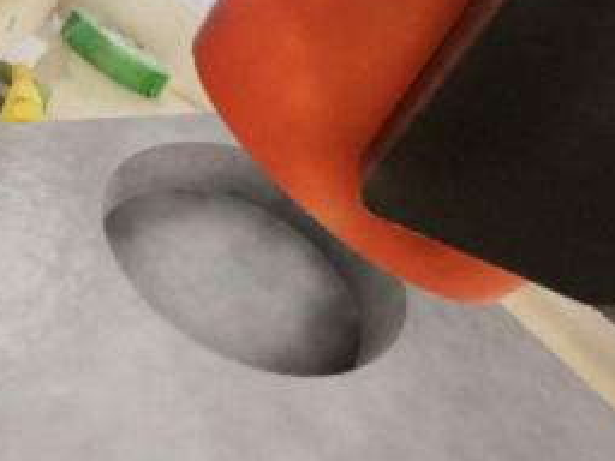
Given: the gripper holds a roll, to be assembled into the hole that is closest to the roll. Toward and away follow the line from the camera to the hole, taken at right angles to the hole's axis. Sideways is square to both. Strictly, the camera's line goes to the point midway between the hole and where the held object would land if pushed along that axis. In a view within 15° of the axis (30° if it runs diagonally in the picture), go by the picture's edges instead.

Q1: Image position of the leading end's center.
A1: (348, 149)
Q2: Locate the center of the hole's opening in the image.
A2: (254, 236)
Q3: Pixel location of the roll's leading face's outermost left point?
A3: (202, 30)
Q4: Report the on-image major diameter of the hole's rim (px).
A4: 328 px
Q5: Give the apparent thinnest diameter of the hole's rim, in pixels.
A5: 201 px
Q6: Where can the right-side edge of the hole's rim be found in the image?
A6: (407, 323)
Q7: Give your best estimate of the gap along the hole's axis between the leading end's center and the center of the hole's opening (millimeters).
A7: 18.0 mm
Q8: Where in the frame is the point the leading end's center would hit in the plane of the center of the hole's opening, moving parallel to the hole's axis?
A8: (282, 243)
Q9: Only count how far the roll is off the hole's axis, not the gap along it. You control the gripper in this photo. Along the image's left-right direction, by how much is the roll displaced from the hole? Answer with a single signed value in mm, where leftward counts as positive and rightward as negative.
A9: -4.5 mm
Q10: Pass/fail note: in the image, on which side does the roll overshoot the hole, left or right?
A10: Right
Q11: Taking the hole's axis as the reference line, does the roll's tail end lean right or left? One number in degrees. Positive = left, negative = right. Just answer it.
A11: -11
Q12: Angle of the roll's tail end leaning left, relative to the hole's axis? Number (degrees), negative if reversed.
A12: -11
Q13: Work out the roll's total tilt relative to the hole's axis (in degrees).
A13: 14°
